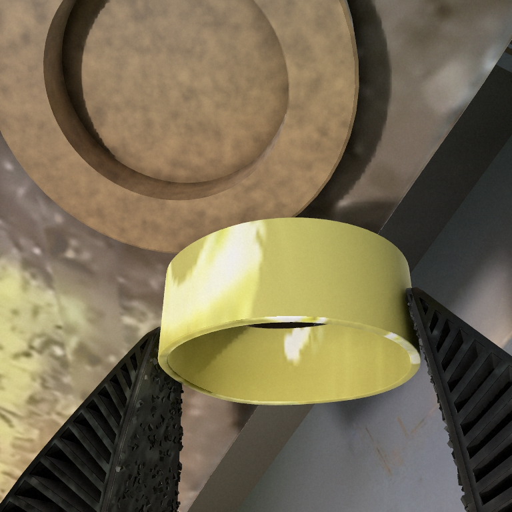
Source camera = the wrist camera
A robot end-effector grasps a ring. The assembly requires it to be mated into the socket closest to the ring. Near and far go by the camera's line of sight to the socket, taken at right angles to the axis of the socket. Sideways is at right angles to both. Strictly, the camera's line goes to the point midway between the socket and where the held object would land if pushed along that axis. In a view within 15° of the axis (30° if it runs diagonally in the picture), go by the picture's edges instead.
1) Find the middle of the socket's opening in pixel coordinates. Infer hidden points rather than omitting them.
(164, 89)
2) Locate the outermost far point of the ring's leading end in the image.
(244, 326)
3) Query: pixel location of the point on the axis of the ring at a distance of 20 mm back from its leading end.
(288, 368)
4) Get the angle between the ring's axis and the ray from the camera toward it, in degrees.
61.3°
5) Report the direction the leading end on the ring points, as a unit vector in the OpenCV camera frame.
[0.01, -0.86, 0.52]
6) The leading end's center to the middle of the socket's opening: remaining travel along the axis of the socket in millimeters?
15 mm
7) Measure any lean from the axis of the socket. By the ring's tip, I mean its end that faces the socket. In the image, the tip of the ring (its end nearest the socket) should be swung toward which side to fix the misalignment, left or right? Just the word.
right
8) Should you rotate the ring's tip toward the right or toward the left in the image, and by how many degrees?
Toward the right, 14.1°
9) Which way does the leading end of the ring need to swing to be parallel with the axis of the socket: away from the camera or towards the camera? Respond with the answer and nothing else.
away
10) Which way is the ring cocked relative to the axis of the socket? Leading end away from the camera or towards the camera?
towards
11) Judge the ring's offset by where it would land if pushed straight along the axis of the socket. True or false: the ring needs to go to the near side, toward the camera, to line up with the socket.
True
